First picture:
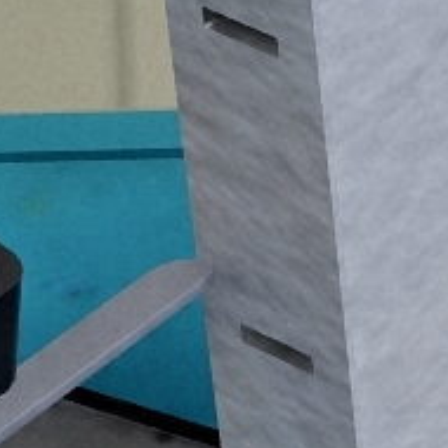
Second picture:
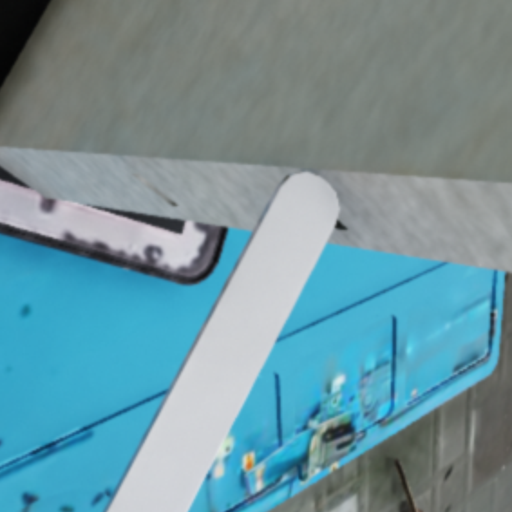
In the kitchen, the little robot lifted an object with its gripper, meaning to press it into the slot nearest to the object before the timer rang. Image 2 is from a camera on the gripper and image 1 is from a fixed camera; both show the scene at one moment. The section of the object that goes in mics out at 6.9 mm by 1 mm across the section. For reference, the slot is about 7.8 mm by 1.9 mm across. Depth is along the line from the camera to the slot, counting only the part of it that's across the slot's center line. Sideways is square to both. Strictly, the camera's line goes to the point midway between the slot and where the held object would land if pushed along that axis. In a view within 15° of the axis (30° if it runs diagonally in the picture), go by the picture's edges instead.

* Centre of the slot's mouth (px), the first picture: (277, 349)
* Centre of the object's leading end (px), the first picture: (200, 263)
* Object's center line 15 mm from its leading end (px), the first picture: (71, 358)
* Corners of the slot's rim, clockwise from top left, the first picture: (240, 322), (312, 357), (314, 376), (242, 341)
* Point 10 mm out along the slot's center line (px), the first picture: (192, 412)
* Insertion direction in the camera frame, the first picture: [0.61, -0.50, 0.61]
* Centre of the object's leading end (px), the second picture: (320, 178)
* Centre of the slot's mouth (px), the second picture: (322, 210)
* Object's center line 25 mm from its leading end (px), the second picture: (195, 417)
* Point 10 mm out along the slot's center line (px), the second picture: (278, 294)
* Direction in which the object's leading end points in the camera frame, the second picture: [0.46, -0.88, 0.10]
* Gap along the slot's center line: 0 mm
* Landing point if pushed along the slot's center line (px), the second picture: (323, 174)
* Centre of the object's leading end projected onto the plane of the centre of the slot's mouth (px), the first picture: (204, 260)
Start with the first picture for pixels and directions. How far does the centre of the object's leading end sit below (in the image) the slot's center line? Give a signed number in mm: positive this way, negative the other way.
-9
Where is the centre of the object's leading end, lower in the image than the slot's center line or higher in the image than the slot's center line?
Higher
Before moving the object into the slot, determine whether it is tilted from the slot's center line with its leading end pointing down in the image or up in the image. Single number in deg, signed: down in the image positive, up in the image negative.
-1
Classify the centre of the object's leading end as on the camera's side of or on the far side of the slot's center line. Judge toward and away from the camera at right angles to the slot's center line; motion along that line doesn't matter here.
Far side
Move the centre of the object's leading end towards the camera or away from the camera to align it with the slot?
Towards
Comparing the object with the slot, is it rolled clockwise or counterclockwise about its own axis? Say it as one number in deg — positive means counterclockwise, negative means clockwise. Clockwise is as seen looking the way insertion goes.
+17
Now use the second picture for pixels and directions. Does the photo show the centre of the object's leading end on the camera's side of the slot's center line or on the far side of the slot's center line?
Camera's side
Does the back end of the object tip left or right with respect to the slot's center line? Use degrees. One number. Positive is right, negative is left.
0
